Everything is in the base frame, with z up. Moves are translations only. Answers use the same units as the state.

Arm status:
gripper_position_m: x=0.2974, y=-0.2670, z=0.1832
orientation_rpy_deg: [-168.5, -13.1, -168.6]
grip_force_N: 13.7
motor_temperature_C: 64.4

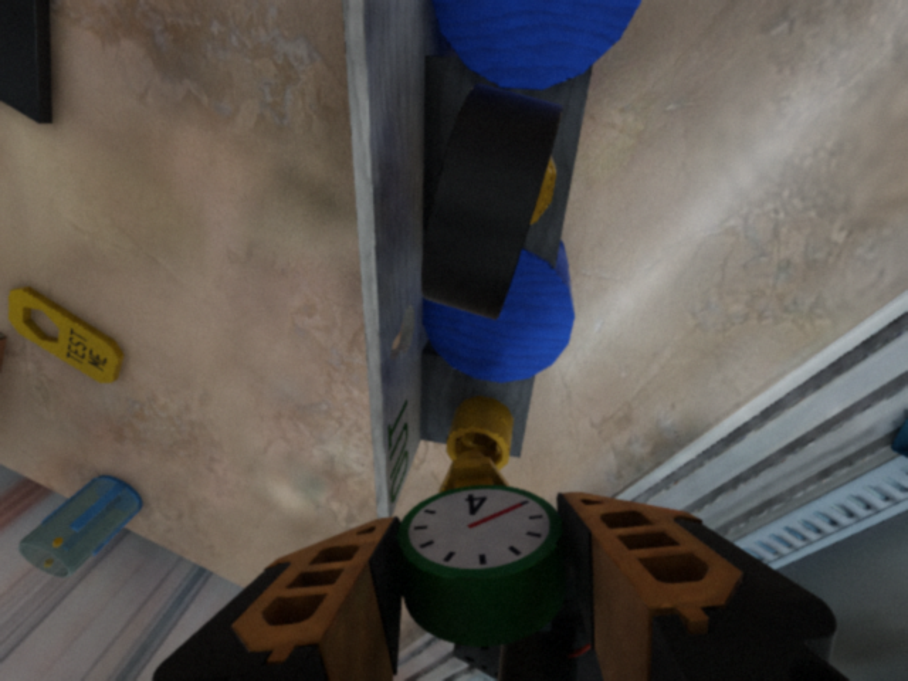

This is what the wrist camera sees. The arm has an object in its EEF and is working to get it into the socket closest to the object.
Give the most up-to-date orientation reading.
[-168.5, -13.1, -168.6]

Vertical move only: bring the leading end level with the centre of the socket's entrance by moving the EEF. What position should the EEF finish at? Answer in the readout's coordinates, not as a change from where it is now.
x=0.2974, y=-0.2670, z=0.1753
